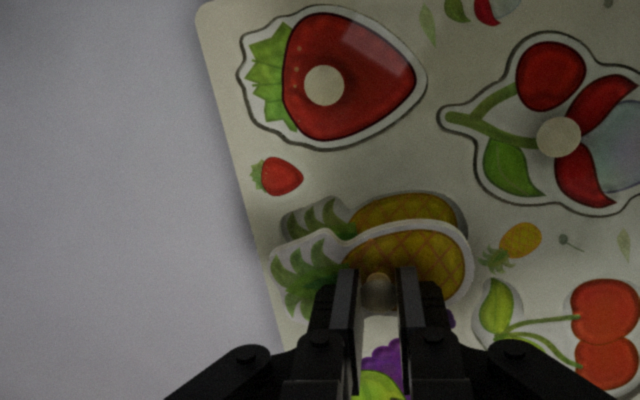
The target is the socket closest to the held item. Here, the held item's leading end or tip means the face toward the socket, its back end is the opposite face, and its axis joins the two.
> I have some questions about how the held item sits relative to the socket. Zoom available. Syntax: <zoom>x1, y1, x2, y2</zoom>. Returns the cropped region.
<zoom>130, 10, 520, 400</zoom>
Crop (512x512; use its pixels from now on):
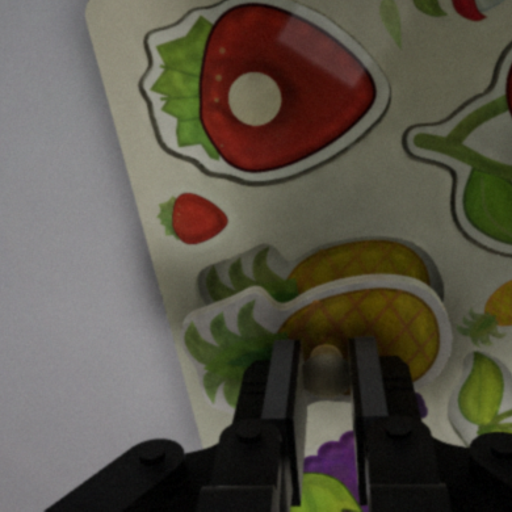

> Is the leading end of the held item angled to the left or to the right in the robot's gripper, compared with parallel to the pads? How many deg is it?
0°

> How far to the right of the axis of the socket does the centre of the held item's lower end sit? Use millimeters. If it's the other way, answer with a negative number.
1

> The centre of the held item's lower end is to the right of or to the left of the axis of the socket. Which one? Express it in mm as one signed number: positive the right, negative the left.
1

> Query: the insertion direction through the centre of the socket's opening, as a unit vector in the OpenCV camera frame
[0.16, -0.38, 0.91]

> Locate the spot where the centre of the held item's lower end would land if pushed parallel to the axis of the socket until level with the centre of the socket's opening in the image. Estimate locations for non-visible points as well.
(321, 305)

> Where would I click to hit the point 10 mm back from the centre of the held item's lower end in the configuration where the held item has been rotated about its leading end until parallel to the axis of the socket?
(313, 361)

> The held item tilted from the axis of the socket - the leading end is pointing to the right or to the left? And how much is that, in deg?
5° left

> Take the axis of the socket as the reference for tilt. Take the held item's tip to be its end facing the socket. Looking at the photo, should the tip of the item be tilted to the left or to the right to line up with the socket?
To the right.

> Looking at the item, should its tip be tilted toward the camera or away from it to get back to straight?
away

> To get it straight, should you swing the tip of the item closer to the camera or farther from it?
farther

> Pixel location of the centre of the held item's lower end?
(316, 341)

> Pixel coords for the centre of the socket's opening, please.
(318, 305)

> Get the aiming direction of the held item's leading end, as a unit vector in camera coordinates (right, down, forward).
[0.09, -0.46, 0.88]

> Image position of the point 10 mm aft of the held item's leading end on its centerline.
(316, 364)
